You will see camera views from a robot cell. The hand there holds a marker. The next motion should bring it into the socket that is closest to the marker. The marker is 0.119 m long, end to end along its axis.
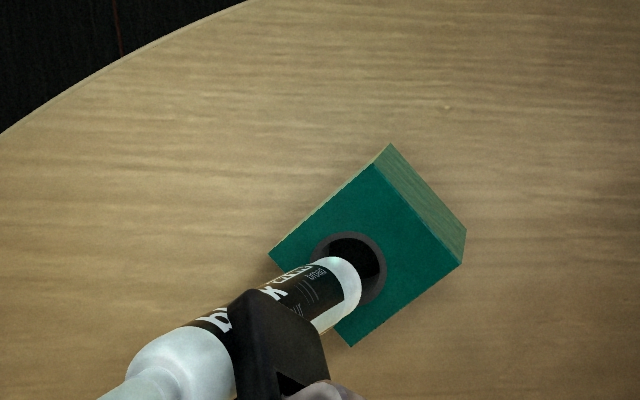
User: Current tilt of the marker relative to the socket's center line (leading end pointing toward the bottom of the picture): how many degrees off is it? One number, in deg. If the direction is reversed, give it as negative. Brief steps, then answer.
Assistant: Leading end at (331, 286)
50 mm back along its center line: (262, 328)
If it were straight, that would be at (282, 365)
The difference has a component of 32.7 px toward the top of the picture
At about 4.11 px/mm, that's 32.7 / 4.11 = 8.0 mm
Its back end leans asin(8.0 / 50) = 9° that way, so its leading end points toward the bottom of the picture
Answer: 9
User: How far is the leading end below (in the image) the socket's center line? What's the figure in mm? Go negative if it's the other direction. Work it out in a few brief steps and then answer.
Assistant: Leading end at (331, 286), socket at (346, 268)
Gap along the axis ≈ 9.8 mm
Pushed straight in, it lands at (338, 275)
Its miss has a component of 7.0 px toward the bottom of the picture
Scale that way ≈ 3.12 px/mm
Offset = 7.0 / 3.12 = 2.2 mm
Answer: 2.2
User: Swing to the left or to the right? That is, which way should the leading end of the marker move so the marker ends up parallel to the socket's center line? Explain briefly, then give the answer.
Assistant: Leading end at (331, 286)
50 mm back along its center line: (262, 328)
If it were straight, that would be at (282, 365)
The difference has a component of 20.8 px to the left
At about 4.3 px/mm, that's 20.8 / 4.3 = 4.8 mm
Its back end leans asin(4.8 / 50) = 6° that way, so its leading end points to the right
Answer: left
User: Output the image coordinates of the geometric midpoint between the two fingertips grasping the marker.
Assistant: (234, 341)
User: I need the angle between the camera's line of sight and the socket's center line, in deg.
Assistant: 23
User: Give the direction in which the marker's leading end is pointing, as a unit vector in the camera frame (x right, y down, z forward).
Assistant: [0.33, -0.07, 0.94]
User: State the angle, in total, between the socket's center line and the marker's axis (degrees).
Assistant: 11
